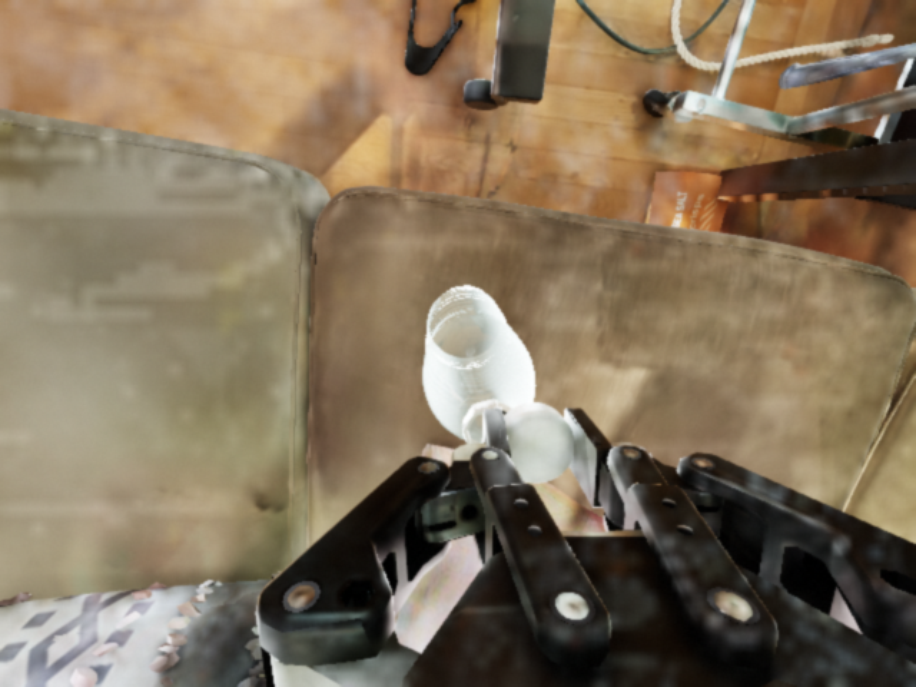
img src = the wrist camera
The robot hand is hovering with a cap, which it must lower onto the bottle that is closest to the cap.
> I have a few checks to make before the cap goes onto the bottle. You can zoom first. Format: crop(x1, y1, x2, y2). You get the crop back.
crop(410, 300, 650, 540)
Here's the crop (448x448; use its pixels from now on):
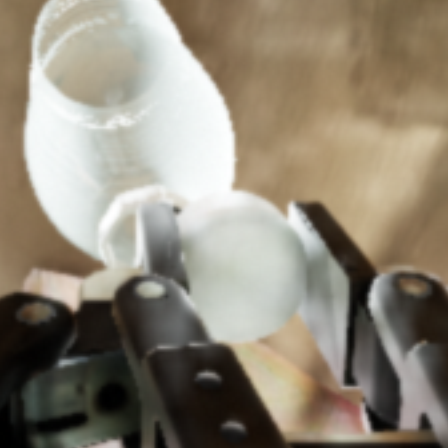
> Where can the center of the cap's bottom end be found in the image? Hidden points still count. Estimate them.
[228, 255]
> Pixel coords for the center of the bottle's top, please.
[154, 249]
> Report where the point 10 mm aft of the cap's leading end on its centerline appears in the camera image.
[237, 273]
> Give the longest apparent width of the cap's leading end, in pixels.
135 px
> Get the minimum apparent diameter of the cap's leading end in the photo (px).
128 px
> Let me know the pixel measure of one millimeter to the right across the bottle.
4.4
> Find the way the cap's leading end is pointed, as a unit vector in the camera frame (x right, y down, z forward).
[-0.01, -0.15, 0.99]
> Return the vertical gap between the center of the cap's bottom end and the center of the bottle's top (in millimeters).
5.0 mm
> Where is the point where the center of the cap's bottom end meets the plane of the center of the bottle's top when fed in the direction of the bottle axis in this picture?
[223, 243]
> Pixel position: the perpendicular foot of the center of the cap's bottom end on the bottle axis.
[157, 261]
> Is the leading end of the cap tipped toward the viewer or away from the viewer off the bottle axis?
away
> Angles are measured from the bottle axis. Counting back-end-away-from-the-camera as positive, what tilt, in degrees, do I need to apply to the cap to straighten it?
9 degrees
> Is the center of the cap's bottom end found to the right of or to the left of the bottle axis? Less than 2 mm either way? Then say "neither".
right
